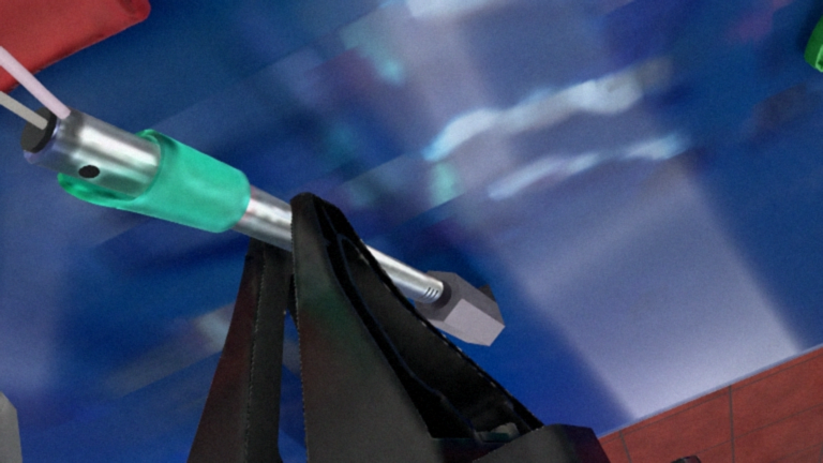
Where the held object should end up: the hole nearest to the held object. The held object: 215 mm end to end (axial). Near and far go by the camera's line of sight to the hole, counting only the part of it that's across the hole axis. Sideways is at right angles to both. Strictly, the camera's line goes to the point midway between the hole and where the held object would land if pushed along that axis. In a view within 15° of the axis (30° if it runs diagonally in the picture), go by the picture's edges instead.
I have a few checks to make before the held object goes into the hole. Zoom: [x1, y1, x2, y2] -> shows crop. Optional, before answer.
[380, 220, 510, 350]
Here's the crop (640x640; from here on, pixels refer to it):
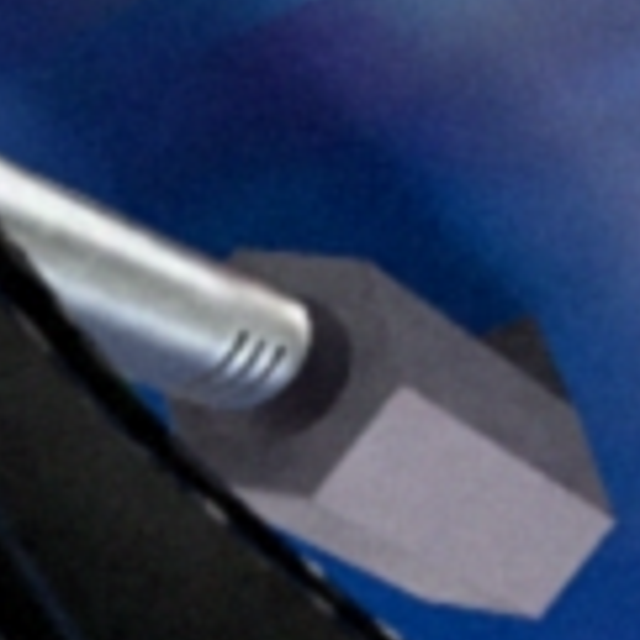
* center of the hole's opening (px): (273, 370)
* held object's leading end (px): (251, 348)
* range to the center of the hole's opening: 20.6 cm
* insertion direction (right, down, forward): [0.46, 0.35, 0.81]
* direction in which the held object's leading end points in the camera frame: [0.48, 0.27, 0.83]
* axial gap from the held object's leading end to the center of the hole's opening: 7.1 mm
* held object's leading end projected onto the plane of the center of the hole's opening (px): (294, 374)
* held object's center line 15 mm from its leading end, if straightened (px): (151, 288)
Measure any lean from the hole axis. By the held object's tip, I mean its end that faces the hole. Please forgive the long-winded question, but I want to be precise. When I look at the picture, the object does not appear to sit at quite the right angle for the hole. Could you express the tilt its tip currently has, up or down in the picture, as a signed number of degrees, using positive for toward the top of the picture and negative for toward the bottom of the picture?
+4°
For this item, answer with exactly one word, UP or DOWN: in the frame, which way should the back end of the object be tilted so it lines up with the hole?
UP
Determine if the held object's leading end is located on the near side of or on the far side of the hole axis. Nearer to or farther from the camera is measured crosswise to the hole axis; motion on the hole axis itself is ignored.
near side
